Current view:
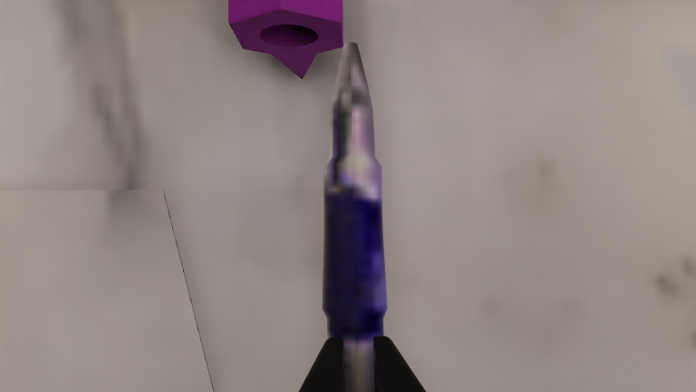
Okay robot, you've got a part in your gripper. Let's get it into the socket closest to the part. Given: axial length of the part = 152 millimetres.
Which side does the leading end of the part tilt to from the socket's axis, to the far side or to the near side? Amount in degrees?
Near side, 1°

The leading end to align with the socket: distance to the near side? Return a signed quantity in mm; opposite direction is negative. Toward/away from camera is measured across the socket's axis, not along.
-9

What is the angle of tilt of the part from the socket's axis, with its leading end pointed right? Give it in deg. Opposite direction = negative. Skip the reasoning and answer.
-1

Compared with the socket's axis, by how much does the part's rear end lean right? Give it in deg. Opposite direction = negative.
1

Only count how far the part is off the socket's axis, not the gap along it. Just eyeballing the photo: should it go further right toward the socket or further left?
It should go further left.

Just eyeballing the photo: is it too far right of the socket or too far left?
It's too far right.

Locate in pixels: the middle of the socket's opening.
(289, 36)

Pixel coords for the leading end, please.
(350, 44)

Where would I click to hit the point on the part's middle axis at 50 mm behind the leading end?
(355, 284)

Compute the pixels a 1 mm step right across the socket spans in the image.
4.4

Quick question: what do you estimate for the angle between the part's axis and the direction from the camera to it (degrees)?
69°

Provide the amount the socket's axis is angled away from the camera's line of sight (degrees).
67°

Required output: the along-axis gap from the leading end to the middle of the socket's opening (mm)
6 mm

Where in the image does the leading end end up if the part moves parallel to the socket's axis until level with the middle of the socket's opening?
(350, 19)

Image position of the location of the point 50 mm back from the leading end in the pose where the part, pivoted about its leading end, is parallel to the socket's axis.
(353, 284)
